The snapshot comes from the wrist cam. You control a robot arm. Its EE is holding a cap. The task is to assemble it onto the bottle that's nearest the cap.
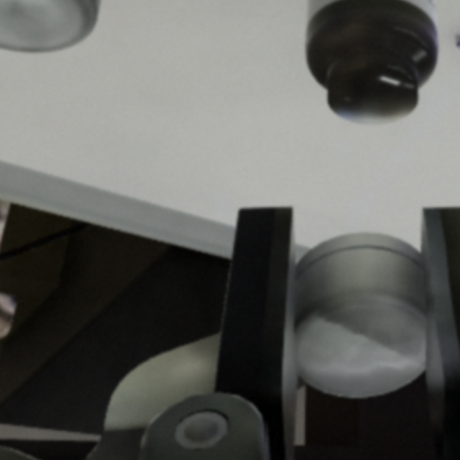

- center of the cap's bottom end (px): (361, 284)
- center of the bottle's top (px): (373, 99)
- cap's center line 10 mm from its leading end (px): (363, 332)
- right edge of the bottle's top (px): (418, 98)
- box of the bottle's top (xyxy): [326, 71, 418, 125]
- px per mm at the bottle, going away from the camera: 3.3
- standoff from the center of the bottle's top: 38.1 mm
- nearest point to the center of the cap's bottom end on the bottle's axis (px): (376, 294)
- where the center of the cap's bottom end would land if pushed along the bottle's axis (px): (360, 86)
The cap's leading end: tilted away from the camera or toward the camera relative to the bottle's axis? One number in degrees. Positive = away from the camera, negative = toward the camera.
20.9
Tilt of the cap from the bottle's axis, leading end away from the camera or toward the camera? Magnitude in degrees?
away, 20.9°
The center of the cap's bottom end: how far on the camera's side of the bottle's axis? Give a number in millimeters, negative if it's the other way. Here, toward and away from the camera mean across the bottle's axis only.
3.8
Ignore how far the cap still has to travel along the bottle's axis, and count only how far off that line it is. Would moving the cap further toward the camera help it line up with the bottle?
No
